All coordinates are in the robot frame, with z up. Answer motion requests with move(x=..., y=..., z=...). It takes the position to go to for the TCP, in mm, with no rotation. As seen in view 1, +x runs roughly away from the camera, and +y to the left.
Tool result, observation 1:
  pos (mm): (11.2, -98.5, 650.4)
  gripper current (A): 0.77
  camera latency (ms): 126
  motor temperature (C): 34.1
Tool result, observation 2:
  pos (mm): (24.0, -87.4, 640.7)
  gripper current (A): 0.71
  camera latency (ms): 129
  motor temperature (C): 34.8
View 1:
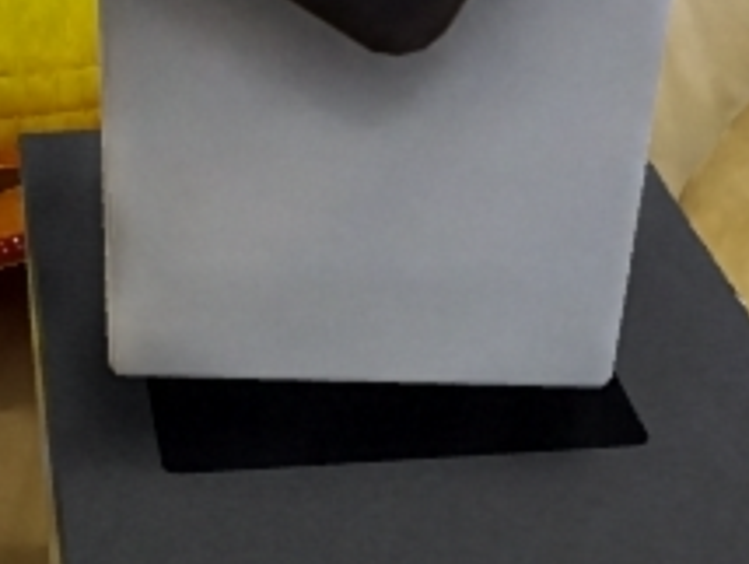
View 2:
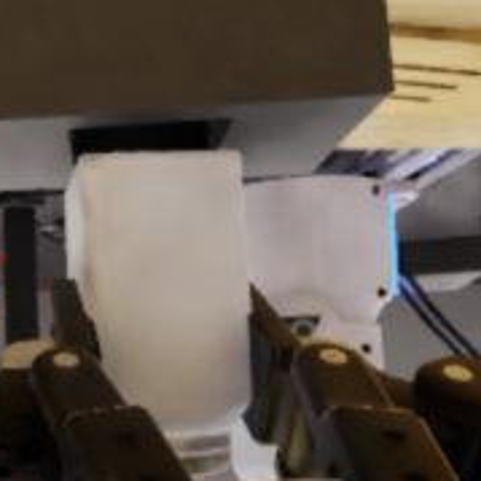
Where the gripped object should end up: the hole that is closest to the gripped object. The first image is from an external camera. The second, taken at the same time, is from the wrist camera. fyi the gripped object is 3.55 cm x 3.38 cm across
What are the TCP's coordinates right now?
(24.0, -87.4, 640.7)
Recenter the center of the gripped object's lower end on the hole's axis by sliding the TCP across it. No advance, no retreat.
move(x=24.9, y=-89.0, z=640.7)
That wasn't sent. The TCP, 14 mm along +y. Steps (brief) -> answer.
Now at (24.0, -87.4, 640.7)
Move by (0.0, 14.0, 0.0)
x: 24.0 + 0.0 = 24.0
y: -87.4 + 14.0 = -73.4
z: 640.7 + 0.0 = 640.7
Final answer: move(x=24.0, y=-73.4, z=640.7)
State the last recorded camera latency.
129 ms
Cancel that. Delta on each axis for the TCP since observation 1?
(12.8, 11.1, -9.7)
